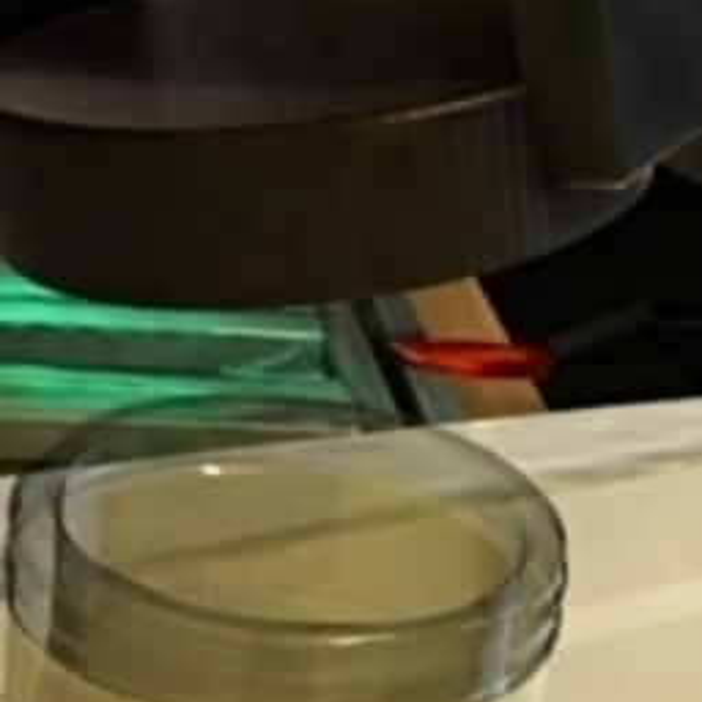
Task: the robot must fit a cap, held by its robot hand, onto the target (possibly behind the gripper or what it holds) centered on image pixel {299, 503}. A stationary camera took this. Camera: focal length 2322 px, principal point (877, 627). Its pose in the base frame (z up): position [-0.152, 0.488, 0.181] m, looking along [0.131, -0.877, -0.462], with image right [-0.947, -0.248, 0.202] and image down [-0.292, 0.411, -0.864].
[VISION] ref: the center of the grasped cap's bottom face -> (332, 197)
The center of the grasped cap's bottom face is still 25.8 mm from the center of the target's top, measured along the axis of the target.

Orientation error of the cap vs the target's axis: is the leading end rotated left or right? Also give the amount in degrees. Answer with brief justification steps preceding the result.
Leading end at (332, 197)
10 mm back along its center line: (310, 73)
If it were straight, that would be at (344, 75)
The difference has a component of 33.5 px left
At about 13.29 px/mm, that's 33.5 / 13.29 = 2.5 mm
Its rear end leans asin(2.5 / 10) = 14° that way, so its leading end points right
=> Right, 14°
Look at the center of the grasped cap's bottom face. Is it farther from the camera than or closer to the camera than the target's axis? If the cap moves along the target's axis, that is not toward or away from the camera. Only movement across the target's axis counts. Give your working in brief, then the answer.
Leading end at (332, 197), target at (299, 503)
Gap along the axis ≈ 25.8 mm
Pushed straight on, it lands at (303, 486)
Its miss has a component of 17.6 px farther from the camera
Scale that way ≈ 5.31 px/mm
Offset = 17.6 / 5.31 = 3.3 mm
=> Farther
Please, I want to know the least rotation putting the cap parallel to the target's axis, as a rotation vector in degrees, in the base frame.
[4, -14, 0]
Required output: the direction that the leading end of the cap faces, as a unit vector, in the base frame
[-0.24, -0.07, -0.97]
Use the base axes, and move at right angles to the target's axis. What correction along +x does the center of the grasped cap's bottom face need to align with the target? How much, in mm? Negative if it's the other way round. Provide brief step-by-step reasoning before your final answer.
Move right ≈ -0.2 mm, along [-0.91, -0.42, 0.00]
Move farther from the camera ≈ -3.3 mm, along [0.42, -0.91, 0.00]
x: -0.2 × -0.91 + -3.3 × 0.42 = -1.2 mm
=> -1.2
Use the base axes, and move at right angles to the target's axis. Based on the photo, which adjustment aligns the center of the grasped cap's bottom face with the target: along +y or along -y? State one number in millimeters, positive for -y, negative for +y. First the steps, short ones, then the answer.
Move right ≈ -0.2 mm, along [-0.91, -0.42, 0.00]
Move farther from the camera ≈ -3.3 mm, along [0.42, -0.91, 0.00]
y: -0.2 × -0.42 + -3.3 × -0.91 = 3.1 mm
=> -3.1
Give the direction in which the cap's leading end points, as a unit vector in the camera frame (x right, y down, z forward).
[0.05, 0.88, 0.48]
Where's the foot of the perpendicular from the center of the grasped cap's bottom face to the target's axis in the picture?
(328, 211)
